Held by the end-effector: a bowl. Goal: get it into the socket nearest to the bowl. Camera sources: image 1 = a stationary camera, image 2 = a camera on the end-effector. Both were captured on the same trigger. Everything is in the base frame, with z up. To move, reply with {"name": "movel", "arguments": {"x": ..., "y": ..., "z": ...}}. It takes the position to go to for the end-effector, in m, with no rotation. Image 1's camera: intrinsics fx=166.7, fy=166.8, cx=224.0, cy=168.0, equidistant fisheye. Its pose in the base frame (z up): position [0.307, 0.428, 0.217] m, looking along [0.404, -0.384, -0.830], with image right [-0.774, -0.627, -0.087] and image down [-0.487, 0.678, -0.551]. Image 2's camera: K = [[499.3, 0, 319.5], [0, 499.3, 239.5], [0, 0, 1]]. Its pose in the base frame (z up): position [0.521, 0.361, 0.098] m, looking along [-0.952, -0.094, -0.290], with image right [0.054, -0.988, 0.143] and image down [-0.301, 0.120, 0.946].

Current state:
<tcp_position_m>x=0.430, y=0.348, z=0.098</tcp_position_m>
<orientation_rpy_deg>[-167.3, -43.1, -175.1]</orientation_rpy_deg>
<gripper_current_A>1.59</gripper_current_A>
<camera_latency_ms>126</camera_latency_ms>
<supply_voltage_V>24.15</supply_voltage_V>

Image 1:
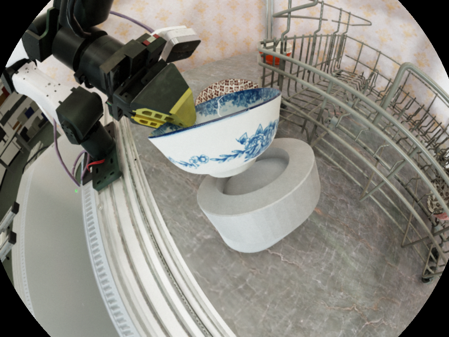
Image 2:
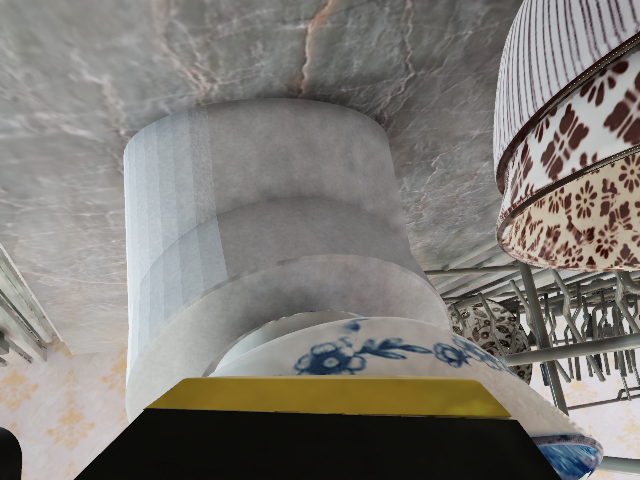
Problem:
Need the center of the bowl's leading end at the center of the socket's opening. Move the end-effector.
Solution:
{"name": "movel", "arguments": {"x": 0.409, "y": 0.347, "z": 0.105}}
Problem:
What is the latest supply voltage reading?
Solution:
24.15 V
